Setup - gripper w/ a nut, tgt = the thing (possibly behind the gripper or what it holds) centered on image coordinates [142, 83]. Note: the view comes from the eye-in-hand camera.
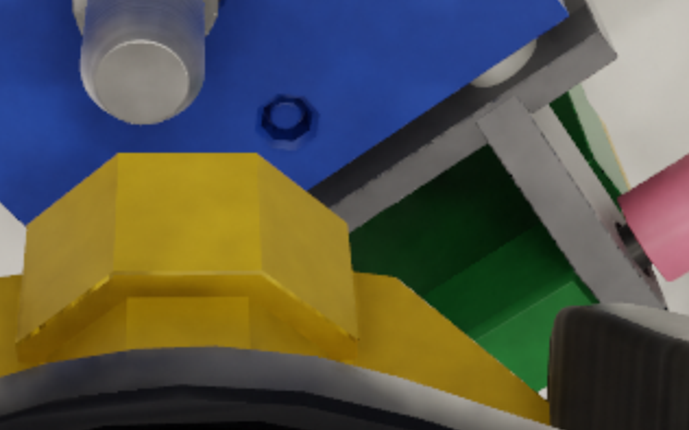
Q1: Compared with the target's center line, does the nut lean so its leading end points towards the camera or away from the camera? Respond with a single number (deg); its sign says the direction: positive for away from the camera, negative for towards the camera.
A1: -10
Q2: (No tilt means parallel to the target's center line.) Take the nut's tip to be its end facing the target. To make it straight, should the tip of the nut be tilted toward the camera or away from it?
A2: The tip should be tilted 10° away from the camera.
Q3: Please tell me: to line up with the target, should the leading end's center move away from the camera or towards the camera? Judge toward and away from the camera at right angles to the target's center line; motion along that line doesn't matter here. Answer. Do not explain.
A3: Towards
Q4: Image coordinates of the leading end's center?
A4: (188, 267)
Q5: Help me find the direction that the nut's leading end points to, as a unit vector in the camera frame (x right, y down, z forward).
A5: [-0.06, -0.71, 0.71]
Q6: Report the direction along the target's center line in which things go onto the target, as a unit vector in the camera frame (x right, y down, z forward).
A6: [-0.07, -0.57, 0.82]
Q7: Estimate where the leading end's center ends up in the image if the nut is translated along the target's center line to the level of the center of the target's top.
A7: (188, 101)
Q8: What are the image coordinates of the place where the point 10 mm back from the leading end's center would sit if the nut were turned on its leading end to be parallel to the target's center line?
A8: (188, 321)
